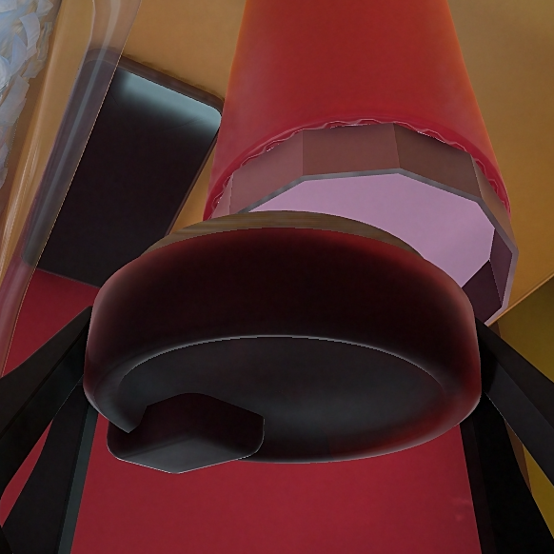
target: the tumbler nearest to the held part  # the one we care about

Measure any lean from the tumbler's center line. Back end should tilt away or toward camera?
toward
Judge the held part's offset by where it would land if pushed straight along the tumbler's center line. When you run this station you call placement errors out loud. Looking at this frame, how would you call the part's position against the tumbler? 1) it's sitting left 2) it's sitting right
1
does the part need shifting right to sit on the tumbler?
yes
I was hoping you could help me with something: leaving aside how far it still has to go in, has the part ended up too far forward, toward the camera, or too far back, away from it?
forward
